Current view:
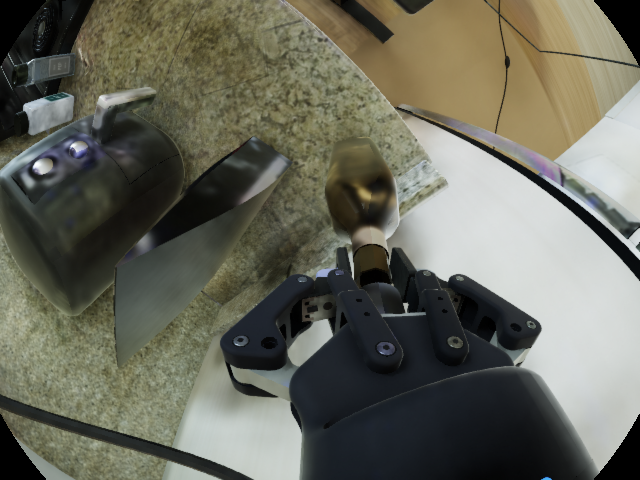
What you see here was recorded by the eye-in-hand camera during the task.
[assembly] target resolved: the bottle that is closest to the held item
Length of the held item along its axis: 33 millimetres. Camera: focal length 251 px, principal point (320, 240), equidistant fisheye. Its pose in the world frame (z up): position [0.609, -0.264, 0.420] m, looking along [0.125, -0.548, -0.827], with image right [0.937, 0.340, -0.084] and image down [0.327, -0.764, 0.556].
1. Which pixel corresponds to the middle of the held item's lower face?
(375, 300)
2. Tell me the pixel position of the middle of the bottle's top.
(373, 282)
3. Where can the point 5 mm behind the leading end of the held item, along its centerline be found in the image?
(376, 306)
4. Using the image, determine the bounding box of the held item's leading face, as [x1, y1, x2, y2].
[349, 281, 399, 316]
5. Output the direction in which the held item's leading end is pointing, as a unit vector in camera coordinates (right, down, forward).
[0.02, -0.54, 0.84]
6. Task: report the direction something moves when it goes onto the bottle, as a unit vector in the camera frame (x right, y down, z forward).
[0.08, -0.56, 0.83]
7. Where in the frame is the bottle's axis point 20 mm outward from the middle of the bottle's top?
(376, 305)
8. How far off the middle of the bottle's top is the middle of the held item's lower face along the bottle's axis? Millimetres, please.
17 mm
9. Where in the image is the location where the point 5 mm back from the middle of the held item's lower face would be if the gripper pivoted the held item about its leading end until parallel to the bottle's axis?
(375, 306)
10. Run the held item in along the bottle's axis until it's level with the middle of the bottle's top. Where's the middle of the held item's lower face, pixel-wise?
(372, 280)
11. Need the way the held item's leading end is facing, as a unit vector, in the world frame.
[-0.05, -0.04, -1.00]
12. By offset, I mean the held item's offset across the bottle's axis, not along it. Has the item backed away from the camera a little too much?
No
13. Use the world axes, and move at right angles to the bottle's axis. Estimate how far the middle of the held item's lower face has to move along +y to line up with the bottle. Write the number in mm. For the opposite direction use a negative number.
-1
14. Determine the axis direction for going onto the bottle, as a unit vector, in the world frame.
[0.00, 0.00, -1.00]
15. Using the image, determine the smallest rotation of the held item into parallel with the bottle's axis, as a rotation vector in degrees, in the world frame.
[3, -3, 0]
